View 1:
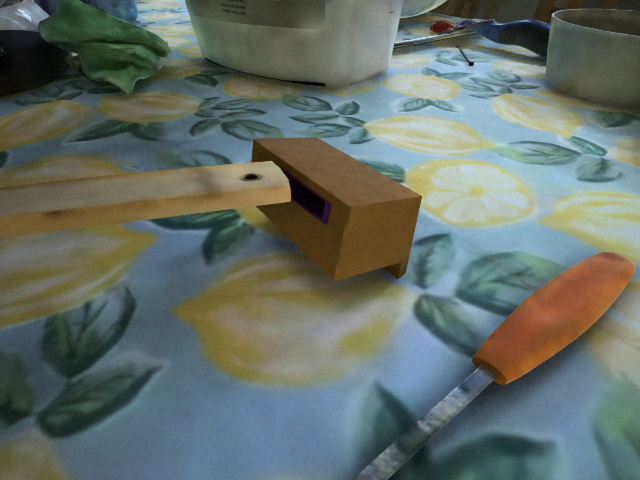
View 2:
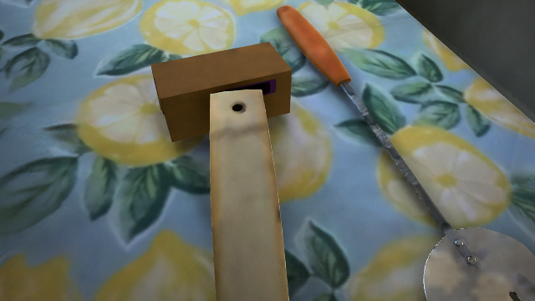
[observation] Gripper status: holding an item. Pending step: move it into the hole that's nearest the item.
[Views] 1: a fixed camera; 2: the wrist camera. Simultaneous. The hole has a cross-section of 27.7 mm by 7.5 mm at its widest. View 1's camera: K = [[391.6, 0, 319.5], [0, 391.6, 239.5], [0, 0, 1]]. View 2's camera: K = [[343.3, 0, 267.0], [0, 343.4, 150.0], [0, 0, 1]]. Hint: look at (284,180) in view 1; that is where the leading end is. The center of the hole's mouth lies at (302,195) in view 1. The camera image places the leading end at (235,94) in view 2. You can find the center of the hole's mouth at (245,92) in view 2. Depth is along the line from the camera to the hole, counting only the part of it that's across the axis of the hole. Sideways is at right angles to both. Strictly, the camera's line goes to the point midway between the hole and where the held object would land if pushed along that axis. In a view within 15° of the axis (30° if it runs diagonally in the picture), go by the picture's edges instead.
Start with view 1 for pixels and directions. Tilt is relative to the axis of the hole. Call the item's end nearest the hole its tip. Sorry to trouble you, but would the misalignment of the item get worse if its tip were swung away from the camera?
No
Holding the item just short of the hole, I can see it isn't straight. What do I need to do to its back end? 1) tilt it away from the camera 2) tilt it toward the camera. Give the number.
2
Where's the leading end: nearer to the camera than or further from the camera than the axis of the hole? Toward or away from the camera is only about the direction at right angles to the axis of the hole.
further
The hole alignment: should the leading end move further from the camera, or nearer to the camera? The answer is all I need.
nearer
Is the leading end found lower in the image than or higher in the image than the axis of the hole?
higher
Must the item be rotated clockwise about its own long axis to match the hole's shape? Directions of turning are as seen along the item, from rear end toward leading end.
yes
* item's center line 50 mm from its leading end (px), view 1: (139,195)
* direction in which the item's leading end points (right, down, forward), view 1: [0.94, -0.15, 0.32]
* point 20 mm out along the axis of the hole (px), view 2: (258,114)
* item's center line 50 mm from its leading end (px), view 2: (242,175)
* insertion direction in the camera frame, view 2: [-0.36, -0.65, 0.67]
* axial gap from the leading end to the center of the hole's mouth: 4.2 mm
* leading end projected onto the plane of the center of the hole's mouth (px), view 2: (232,89)
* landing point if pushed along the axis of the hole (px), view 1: (294,179)
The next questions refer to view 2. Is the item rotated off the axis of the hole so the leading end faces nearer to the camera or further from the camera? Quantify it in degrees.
nearer, 2°
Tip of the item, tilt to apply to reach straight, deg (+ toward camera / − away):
-2°
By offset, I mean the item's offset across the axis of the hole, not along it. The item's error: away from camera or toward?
Toward the camera.
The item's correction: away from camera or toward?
Away from the camera.
